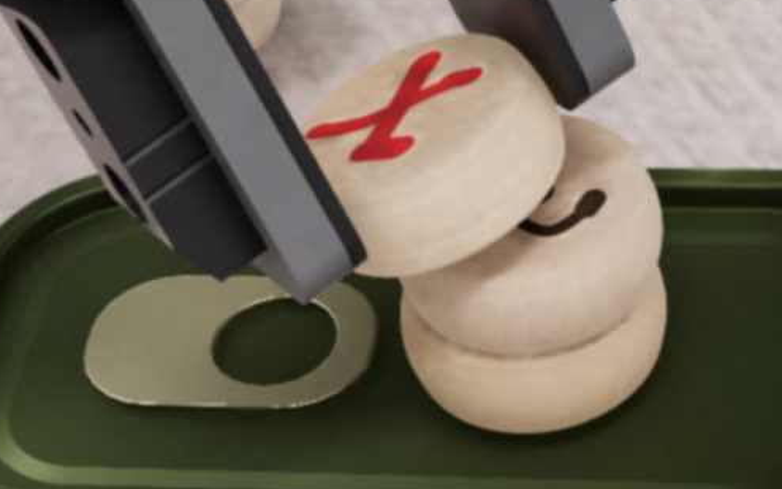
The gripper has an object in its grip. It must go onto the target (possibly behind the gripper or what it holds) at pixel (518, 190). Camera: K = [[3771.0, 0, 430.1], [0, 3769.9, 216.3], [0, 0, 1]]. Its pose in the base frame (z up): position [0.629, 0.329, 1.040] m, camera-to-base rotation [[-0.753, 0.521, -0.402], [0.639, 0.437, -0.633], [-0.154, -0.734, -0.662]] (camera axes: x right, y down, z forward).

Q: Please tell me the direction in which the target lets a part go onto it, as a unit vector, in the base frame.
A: [0.00, 0.00, -1.00]

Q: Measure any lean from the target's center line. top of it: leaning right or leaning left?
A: left

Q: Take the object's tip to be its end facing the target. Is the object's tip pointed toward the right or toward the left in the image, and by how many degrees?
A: Toward the right, 15°

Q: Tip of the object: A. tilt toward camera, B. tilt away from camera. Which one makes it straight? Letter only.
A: B

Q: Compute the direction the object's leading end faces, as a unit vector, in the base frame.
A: [-0.12, 0.28, -0.95]

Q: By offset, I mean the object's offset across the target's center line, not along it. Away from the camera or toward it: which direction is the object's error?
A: Toward the camera.

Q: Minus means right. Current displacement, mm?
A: 6.2 mm

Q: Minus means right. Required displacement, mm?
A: -6.2 mm
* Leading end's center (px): [449, 197]
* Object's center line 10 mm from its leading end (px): [402, 111]
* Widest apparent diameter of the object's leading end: 264 px
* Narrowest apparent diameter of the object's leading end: 132 px
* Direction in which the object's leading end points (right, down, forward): [0.42, 0.76, 0.50]
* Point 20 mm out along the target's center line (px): [487, 21]
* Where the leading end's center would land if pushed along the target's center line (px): [455, 224]
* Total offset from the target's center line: 6.9 mm
